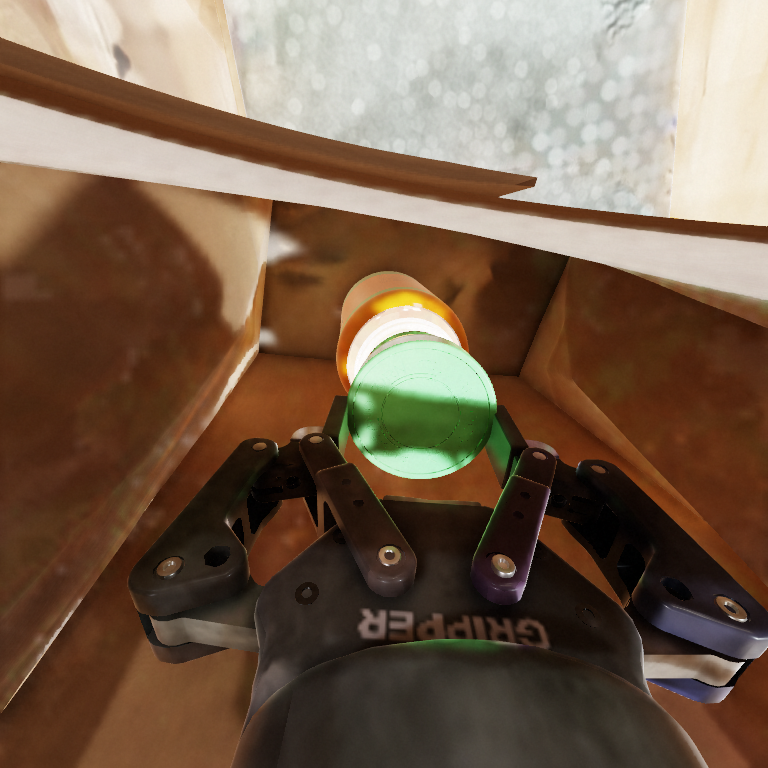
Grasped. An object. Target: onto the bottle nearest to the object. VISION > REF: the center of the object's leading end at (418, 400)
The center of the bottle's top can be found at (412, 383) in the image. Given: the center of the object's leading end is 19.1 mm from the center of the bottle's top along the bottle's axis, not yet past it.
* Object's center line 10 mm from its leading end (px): (419, 407)
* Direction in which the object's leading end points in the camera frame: [0.04, -0.32, 0.95]
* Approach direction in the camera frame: [-0.07, -0.41, 0.91]
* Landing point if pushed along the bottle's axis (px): (412, 385)
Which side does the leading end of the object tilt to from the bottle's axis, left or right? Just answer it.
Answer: Right
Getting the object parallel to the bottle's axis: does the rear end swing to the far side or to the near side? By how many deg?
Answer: Far side, 7 deg
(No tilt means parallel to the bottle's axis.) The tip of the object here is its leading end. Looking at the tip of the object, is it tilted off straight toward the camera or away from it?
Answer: Away
